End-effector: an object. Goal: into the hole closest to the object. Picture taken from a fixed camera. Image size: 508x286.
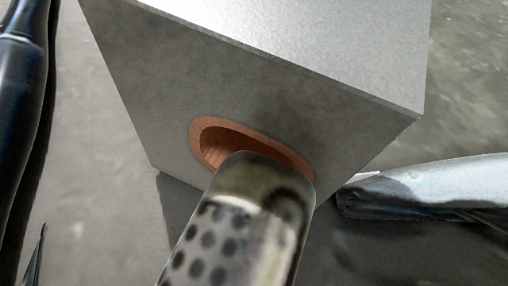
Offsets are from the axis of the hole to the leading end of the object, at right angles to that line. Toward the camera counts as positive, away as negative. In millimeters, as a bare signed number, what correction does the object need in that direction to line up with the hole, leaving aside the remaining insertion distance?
-3.0
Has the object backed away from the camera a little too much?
No
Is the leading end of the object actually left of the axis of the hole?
no
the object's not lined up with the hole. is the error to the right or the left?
to the right
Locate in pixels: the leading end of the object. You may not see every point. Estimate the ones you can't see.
(270, 175)
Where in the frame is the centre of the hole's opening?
(246, 163)
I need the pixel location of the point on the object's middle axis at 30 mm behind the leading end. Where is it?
(233, 262)
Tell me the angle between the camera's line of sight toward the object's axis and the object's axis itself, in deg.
63.3 degrees
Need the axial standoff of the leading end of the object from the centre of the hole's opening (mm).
1.8 mm
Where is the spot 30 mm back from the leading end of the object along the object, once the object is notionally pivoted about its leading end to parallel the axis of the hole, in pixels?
(233, 262)
